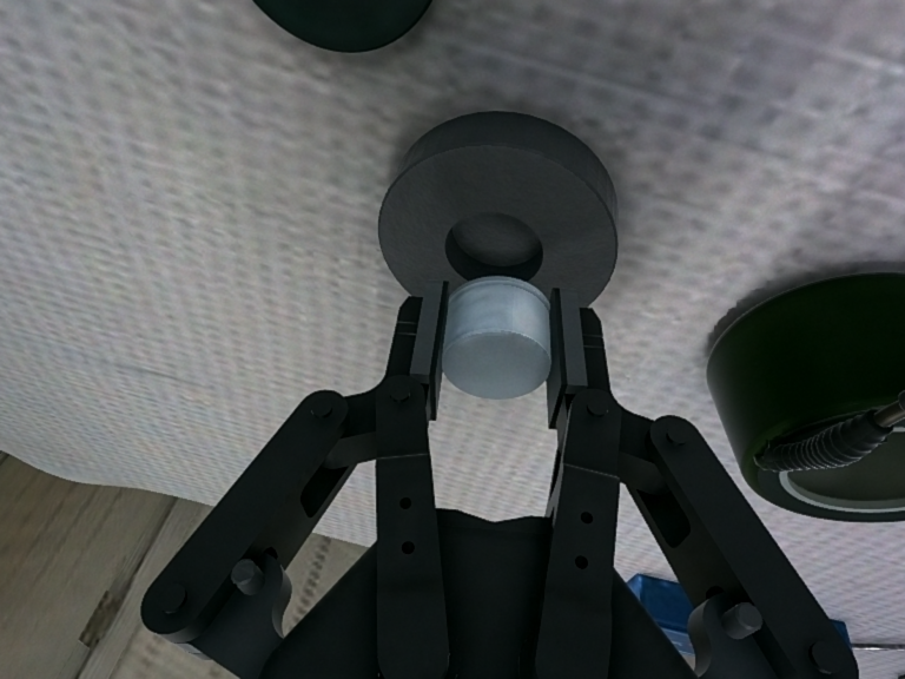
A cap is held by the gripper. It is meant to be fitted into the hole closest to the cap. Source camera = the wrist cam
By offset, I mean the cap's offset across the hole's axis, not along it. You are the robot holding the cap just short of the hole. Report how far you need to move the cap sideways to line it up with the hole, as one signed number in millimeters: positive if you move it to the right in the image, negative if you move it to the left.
-6 mm
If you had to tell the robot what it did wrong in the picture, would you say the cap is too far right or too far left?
I'd say it's too far right.
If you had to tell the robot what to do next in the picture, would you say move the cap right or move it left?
I'd say move it left.
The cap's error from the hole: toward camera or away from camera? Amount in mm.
Toward camera, 1 mm.
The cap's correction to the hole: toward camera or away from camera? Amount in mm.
Away from camera, 1 mm.
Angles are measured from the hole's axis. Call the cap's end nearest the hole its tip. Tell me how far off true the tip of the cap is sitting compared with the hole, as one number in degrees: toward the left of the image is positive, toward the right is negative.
6.2°
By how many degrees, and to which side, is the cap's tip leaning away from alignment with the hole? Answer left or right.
6.2 degrees, left
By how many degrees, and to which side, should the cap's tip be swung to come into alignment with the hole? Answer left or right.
6.2 degrees, right
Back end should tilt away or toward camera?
away
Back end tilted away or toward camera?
toward
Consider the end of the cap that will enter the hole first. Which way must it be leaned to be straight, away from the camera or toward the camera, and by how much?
Toward the camera, 2.1°
